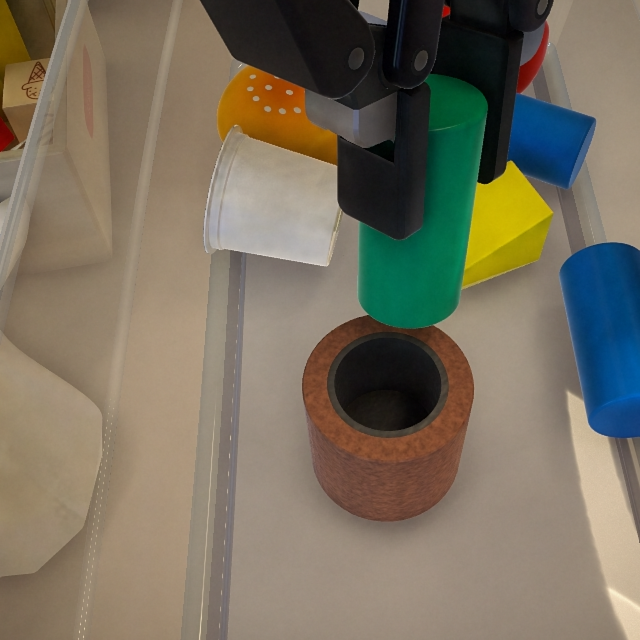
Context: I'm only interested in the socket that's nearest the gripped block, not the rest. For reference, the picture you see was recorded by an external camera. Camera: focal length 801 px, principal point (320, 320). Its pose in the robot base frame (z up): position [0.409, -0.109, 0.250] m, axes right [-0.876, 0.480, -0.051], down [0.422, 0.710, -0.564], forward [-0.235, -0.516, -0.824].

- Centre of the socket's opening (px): (387, 382)
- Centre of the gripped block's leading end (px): (408, 296)
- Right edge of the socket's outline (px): (441, 385)
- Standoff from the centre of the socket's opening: 17 mm
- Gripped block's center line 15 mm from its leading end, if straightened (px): (410, 262)
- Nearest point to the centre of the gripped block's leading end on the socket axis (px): (388, 351)
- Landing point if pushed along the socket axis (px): (406, 328)
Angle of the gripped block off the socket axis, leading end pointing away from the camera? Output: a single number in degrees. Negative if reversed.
-14
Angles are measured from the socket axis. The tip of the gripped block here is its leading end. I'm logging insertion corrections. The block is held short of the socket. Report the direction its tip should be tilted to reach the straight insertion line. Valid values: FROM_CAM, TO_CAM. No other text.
FROM_CAM
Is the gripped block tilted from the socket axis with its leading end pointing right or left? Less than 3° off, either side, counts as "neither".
neither
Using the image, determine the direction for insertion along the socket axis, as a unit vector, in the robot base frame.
[0.00, 0.00, -1.00]
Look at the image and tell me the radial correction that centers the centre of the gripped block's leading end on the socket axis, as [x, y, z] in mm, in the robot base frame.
[14.3, 12.8, 0.0]
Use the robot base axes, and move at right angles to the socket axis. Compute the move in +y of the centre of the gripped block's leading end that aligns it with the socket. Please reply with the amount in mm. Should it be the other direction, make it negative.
13
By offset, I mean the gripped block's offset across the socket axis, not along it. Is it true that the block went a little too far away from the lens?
Yes
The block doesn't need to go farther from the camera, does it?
No, it doesn't.
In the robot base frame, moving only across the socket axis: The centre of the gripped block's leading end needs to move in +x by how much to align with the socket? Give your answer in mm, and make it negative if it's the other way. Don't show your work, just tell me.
14
